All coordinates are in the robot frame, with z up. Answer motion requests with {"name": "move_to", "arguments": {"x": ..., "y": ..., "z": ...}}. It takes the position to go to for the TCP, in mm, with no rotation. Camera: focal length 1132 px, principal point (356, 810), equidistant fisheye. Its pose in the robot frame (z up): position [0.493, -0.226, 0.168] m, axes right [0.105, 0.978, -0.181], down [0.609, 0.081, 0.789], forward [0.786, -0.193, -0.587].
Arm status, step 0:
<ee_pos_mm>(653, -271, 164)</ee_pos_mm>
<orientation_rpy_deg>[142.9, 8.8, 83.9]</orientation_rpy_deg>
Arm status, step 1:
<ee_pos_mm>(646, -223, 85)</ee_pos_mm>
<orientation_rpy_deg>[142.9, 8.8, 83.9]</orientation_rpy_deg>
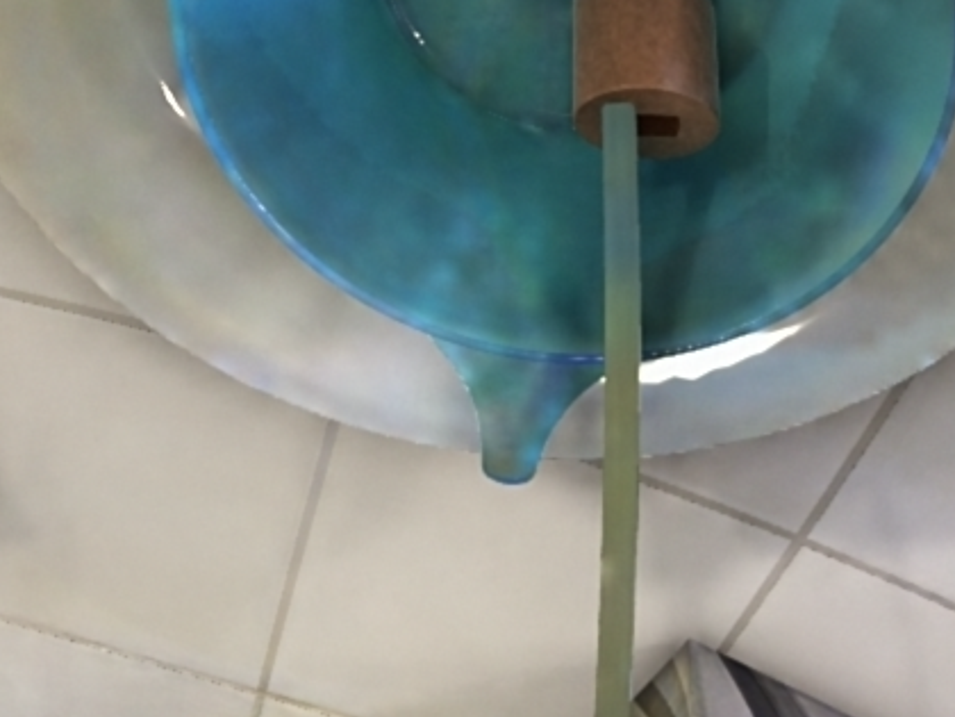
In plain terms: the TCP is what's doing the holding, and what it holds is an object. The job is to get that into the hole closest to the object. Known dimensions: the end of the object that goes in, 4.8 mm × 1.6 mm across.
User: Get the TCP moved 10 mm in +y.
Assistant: {"name": "move_to", "arguments": {"x": 646, "y": -213, "z": 85}}
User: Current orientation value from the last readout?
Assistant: [142.9, 8.8, 83.9]
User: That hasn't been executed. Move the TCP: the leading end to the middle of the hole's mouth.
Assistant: {"name": "move_to", "arguments": {"x": 650, "y": -219, "z": 80}}
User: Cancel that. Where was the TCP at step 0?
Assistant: (653, -271, 164)
